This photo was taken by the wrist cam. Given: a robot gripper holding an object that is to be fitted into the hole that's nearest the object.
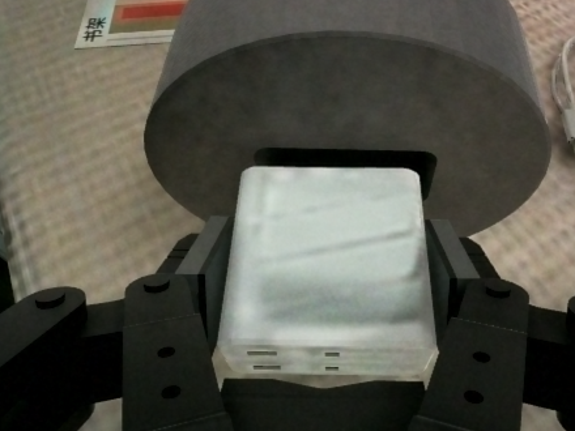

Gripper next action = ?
Shift the object 4.5 mm right and 7.5 mm farther from the camera. Then slide it straight in.
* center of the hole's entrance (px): [344, 177]
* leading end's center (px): [330, 190]
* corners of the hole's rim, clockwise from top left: [251, 147], [439, 151], [426, 204], [263, 200]
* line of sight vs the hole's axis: 58°
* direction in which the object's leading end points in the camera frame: [0.01, -0.78, 0.63]
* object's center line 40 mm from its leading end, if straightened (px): [324, 323]
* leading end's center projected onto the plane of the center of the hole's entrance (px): [331, 164]
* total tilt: 2°
